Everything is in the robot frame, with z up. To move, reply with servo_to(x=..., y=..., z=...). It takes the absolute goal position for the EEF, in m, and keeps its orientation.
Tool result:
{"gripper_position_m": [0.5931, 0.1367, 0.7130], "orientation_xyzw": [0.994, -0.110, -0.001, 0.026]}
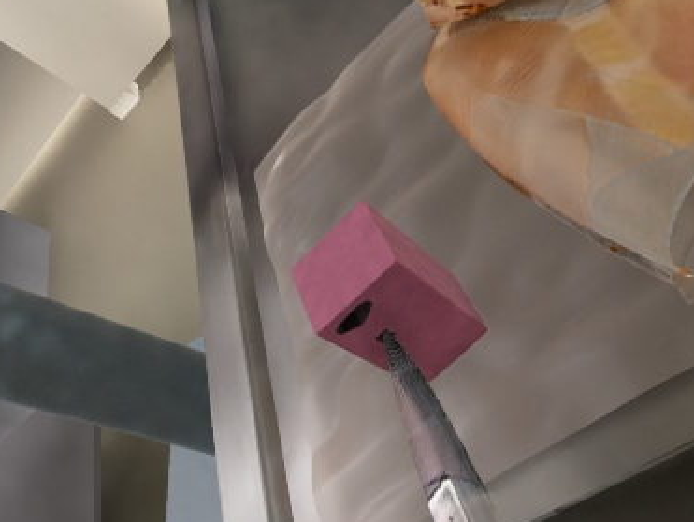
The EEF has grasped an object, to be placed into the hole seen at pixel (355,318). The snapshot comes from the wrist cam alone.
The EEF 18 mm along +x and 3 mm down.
servo_to(x=0.6111, y=0.1367, z=0.7100)
